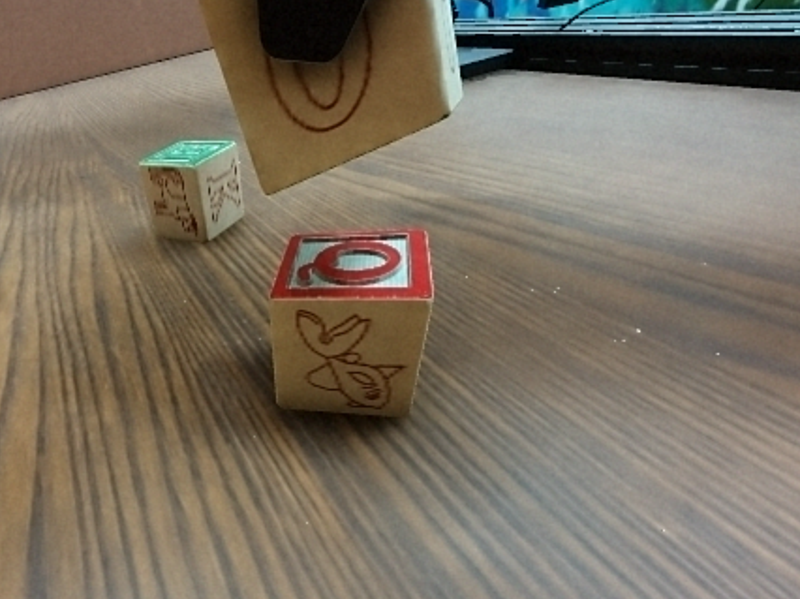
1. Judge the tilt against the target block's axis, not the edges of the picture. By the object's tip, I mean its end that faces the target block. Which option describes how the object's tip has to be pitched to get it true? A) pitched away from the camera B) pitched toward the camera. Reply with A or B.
A

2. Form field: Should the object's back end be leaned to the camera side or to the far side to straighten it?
The back end should be leaned 11° to the camera side.

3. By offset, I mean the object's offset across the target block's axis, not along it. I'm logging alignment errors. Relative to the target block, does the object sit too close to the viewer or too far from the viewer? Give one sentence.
It sits too far from the viewer.

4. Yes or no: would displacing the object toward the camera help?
Yes

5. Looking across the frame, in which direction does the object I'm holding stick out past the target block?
To the right.

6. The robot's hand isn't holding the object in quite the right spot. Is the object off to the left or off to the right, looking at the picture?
It's off to the right.

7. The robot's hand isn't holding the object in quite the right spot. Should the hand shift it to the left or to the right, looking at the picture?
It should shift it to the left.

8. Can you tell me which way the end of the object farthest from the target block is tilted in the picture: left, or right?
Left

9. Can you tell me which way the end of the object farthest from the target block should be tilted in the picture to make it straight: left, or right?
Right
